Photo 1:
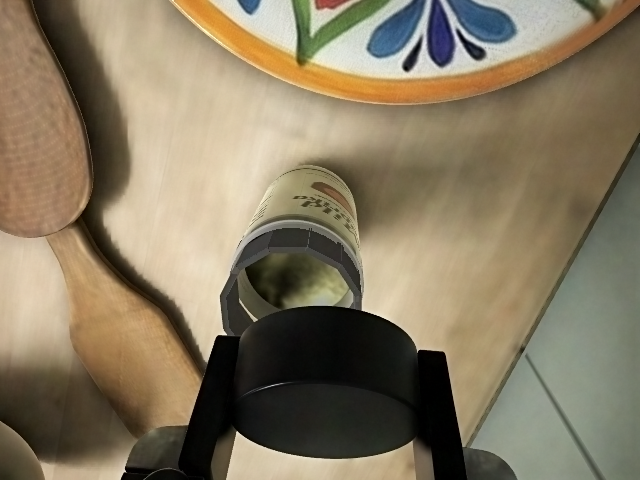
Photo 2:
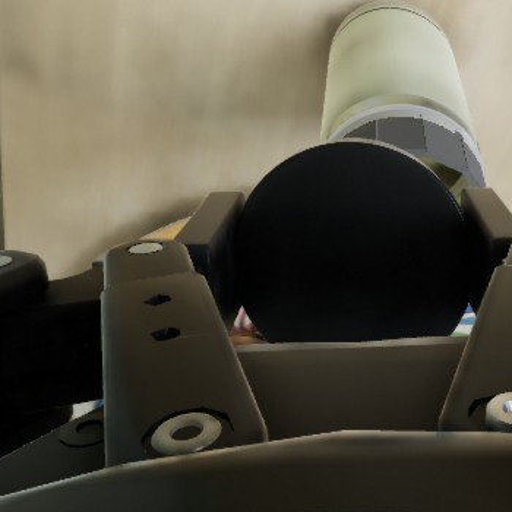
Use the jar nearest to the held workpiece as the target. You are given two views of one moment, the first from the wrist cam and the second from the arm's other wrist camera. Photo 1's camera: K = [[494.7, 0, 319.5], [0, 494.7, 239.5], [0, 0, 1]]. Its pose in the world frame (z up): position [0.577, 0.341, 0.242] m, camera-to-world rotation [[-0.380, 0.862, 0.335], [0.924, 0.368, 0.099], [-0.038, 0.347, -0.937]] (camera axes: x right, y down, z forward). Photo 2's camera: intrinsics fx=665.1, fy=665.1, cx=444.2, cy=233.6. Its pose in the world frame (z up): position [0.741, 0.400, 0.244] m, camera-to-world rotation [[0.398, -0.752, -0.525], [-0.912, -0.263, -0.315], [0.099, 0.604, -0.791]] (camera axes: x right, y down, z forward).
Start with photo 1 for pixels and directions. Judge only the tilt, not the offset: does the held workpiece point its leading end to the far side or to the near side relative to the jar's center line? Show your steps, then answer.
If it were straight, the held workpiece would be seen about 34° from end-on
It's seen about 61° from end-on
Its rear end leans 61 - 34 = 27° to the far side, so its leading end points to the near side
Answer: near side
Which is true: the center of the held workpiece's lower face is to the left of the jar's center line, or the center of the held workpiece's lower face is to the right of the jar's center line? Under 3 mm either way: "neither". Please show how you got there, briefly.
Leading end at (327, 355), jar at (290, 312)
Gap along the axis ≈ 15.1 mm
Pushed straight on, it lands at (328, 327)
Its miss has a component of 39.5 px right
Scale that way ≈ 3.27 px/mm
Offset = 39.5 / 3.27 = 12.1 mm
Answer: right
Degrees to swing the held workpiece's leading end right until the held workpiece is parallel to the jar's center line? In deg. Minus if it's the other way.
2
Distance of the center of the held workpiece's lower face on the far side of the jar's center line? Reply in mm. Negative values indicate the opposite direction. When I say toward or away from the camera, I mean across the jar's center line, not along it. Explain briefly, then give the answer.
Photo 1: leading end at (327, 355), jar at (290, 312)
Photo 2: leading end at (358, 247), jar at (405, 223)
Let g be the gap along the axis, d the offset away from photo 1's camera, and s the offset to the right in photo 1
s ≈ 12.1 mm
In photo 1 it looks 9.8 mm out along the axis: 0.49 g + 0.87 d - 0.07 s = 9.8
In photo 2 it looks 4.3 mm out along the axis: 0.59 g - 0.79 d - 0.13 s = 4.3
Solving: g = 15.0 mm, d = 3.8 mm
Answer: 3.8
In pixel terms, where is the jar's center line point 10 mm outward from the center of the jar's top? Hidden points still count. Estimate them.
(287, 329)
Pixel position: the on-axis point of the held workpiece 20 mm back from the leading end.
(325, 427)
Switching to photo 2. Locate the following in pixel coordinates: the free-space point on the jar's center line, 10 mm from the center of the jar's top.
(407, 248)
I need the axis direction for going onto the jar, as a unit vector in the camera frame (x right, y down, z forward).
[-0.10, -0.60, 0.79]
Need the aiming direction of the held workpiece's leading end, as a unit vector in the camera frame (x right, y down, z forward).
[-0.10, -0.17, 0.98]
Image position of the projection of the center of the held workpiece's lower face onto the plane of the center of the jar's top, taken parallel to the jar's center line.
(358, 209)
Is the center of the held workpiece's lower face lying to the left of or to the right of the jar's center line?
left
